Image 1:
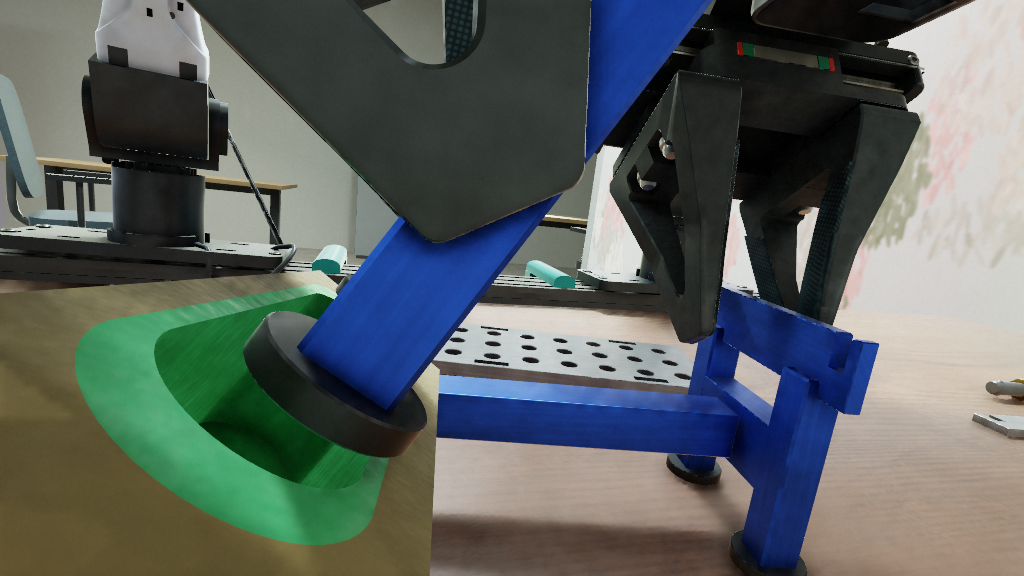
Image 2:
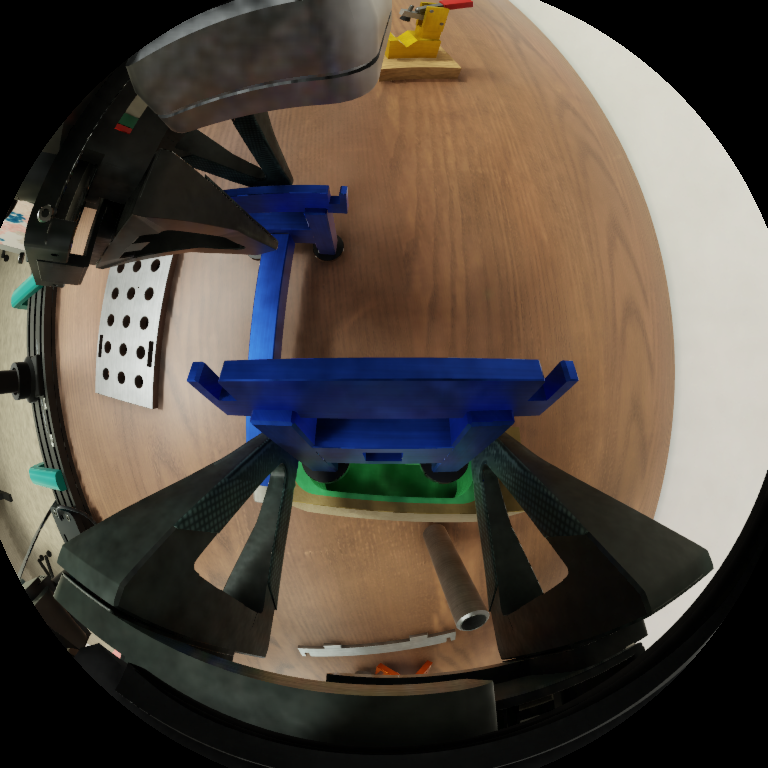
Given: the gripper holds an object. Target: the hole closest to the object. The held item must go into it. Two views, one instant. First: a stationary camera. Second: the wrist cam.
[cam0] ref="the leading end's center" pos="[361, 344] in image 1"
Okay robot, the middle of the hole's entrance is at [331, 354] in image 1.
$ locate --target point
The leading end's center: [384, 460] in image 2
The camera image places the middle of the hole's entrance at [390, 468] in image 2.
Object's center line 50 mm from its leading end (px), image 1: [540, 116]
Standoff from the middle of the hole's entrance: 3.8 mm
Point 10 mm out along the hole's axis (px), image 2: [389, 462]
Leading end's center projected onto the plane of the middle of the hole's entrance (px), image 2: [385, 463]

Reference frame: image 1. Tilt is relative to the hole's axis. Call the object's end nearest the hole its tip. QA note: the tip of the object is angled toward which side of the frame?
Right
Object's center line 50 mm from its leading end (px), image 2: [382, 423]
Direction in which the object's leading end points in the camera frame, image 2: [0.02, 0.46, 0.89]

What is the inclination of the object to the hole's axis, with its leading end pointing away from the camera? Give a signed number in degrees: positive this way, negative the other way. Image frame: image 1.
1

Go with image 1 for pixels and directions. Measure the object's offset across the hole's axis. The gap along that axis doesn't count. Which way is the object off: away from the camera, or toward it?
away

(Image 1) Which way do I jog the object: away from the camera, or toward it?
toward

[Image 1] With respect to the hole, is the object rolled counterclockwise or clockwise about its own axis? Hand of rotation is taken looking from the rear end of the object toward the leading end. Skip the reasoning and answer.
Counterclockwise

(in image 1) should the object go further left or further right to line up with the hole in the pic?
further left

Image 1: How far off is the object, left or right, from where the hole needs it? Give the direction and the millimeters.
2.6 mm right
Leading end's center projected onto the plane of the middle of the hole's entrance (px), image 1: [346, 360]

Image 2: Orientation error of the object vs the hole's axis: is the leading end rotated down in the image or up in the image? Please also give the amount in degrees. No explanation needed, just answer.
Up, 4°

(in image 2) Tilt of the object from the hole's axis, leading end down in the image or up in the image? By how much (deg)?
Up, 4°

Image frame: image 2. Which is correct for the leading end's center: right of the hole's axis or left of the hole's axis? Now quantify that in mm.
Left, 2.2 mm

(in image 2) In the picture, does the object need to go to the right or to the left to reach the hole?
It needs to go to the right.

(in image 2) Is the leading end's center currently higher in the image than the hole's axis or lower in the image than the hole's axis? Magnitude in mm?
Higher, 2.7 mm

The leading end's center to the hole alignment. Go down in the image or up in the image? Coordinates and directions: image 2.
Down
